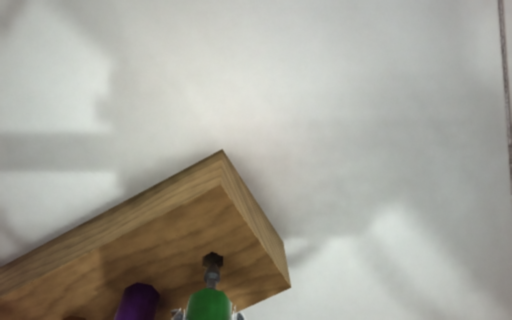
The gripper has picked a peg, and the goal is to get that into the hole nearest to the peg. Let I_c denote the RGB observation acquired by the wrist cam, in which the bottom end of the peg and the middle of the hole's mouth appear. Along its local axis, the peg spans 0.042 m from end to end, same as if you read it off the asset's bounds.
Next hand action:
Move the peg 2.3 mm farther from the camera. Then slide it straight in.
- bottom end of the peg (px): (213, 264)
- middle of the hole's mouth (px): (212, 261)
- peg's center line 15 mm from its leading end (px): (209, 301)
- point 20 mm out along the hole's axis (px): (209, 311)
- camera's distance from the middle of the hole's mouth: 13.3 cm
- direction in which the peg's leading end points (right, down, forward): [-0.03, -0.43, 0.90]
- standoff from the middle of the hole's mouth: 4.1 mm
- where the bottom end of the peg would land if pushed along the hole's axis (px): (213, 255)
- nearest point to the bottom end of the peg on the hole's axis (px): (212, 270)
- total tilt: 1°
